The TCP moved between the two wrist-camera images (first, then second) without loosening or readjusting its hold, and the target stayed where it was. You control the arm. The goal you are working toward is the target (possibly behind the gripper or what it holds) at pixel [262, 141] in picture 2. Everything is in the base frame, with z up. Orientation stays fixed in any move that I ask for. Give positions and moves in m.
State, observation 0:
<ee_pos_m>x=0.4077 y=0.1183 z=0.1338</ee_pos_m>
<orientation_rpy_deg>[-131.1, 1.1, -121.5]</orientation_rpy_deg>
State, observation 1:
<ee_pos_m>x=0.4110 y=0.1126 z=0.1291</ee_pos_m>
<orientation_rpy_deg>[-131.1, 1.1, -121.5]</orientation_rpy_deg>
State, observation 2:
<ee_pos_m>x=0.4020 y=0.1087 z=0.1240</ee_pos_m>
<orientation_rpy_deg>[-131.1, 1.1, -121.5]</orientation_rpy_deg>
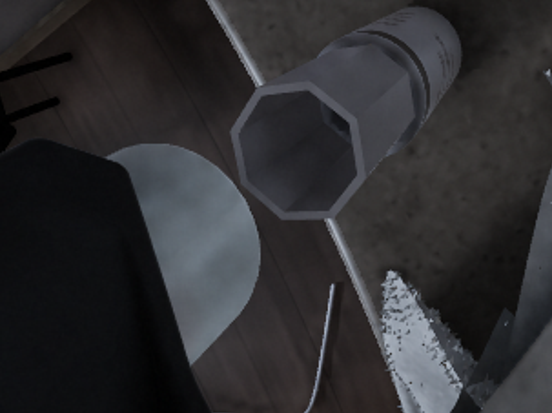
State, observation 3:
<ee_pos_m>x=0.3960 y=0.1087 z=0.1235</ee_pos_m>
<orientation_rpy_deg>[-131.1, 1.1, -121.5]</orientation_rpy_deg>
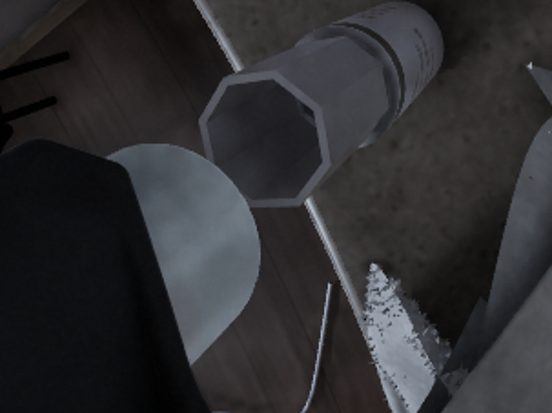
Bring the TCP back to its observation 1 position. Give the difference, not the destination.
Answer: x=0.0150 y=0.0039 z=0.0056
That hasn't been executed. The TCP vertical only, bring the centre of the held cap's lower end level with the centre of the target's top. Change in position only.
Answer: x=0.0000 y=0.0000 z=-0.0226
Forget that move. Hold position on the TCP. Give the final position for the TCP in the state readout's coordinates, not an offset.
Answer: x=0.3960 y=0.1087 z=0.1235
